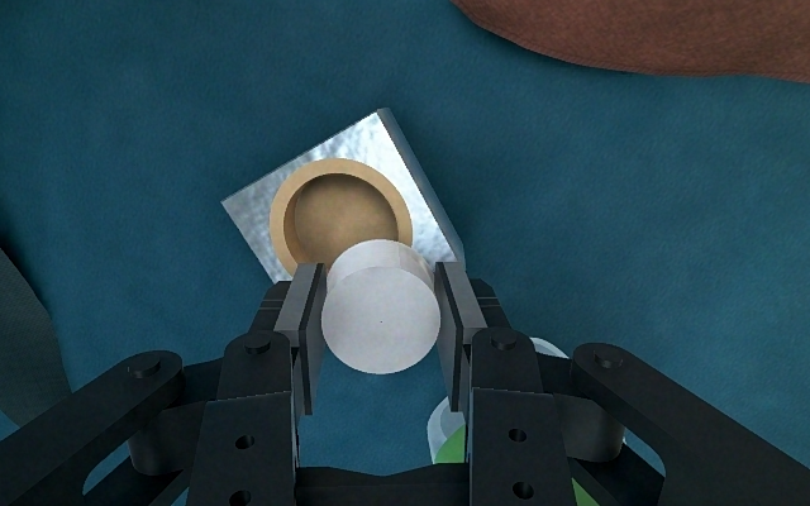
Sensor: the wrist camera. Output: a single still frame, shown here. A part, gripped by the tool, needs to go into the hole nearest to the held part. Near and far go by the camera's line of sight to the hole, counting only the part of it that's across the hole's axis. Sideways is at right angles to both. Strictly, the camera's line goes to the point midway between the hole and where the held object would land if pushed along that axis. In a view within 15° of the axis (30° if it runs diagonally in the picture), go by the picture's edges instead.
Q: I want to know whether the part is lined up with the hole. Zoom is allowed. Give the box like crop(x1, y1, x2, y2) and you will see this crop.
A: crop(150, 30, 540, 420)
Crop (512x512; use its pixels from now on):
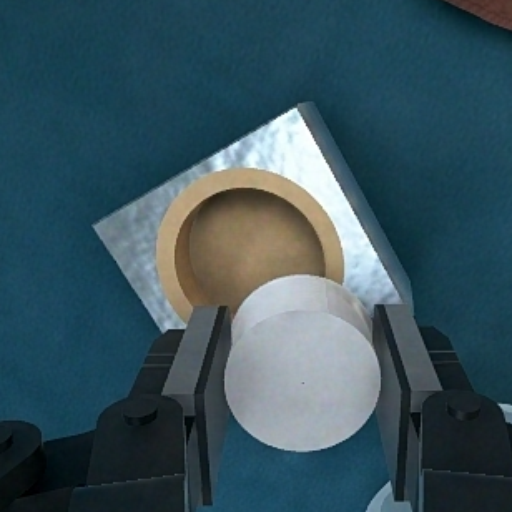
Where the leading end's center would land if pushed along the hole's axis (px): x=304, y=341
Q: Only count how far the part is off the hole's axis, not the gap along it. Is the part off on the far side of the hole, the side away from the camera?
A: Yes
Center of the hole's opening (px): x=249, y=265
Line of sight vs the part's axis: 23°
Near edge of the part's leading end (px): x=336, y=281
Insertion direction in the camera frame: [0.08, -0.30, 0.95]
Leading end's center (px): x=303, y=346
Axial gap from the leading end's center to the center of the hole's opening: 2.9 mm
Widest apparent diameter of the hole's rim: 156 px
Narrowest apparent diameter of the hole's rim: 144 px
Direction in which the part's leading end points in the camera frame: [-0.04, -0.31, 0.95]
